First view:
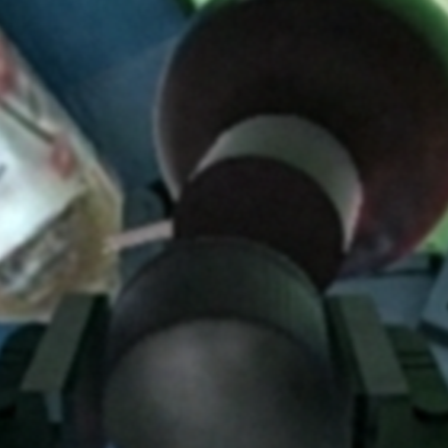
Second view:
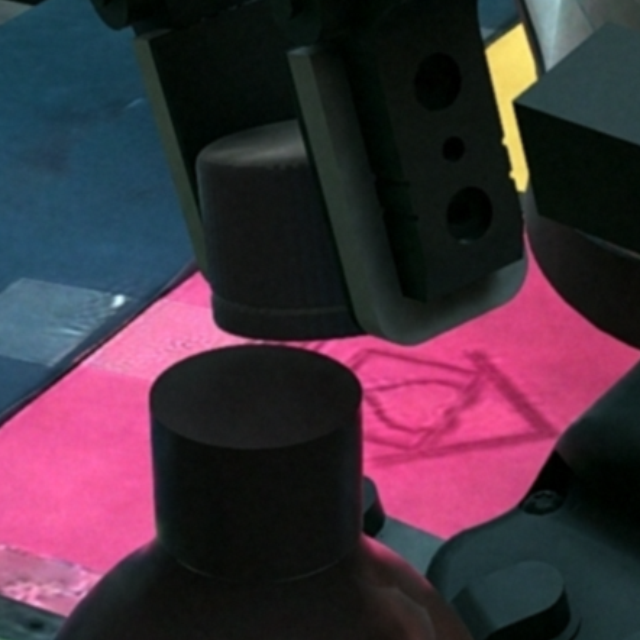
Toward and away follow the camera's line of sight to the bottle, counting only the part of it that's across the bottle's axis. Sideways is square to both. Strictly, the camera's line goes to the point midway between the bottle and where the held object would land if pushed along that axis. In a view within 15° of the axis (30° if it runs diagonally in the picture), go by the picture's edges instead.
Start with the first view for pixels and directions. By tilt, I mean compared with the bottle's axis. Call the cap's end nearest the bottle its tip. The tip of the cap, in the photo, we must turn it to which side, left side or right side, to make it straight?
right

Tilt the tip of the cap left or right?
Right

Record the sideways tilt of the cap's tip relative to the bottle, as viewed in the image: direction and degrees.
Left, 14°

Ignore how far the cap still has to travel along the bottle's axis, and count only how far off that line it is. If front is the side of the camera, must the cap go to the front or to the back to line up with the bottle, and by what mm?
To the front, 11.5 mm.

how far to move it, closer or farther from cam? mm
closer, 11.5 mm
